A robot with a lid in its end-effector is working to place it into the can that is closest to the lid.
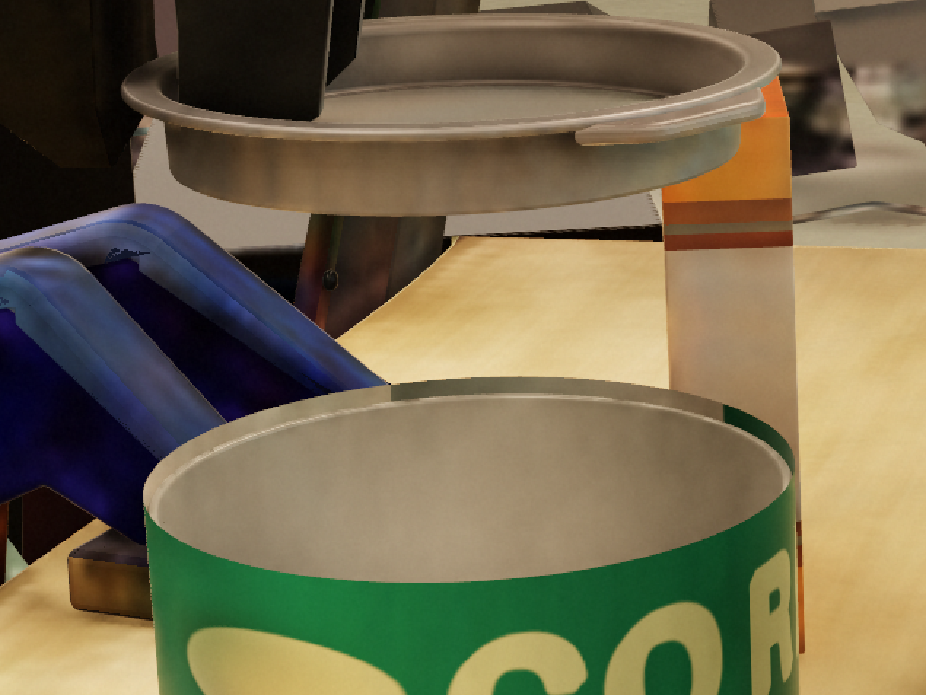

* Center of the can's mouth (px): (471, 486)
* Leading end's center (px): (454, 153)
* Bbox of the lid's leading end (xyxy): [168, 99, 739, 217]
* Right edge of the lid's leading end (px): (743, 141)
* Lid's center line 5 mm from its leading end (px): (452, 103)
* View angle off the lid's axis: 78.6 degrees
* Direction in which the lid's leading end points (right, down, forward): [0.03, 0.97, 0.25]
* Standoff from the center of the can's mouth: 33.3 mm
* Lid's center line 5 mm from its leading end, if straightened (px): (452, 103)
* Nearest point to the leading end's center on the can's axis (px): (454, 163)
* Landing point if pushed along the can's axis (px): (470, 471)

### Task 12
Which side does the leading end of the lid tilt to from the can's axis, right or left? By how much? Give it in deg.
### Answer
Left, 0.5 degrees

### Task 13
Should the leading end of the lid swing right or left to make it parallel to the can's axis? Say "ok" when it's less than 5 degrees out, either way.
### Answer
ok

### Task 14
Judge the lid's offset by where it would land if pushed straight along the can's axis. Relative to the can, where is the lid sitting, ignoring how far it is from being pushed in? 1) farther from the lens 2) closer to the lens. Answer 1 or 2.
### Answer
1

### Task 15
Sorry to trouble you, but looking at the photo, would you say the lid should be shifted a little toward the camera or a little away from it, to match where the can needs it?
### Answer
toward

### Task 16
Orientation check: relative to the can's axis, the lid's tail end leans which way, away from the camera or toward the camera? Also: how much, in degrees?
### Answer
Away, 0.6 degrees
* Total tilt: 0.8 degrees
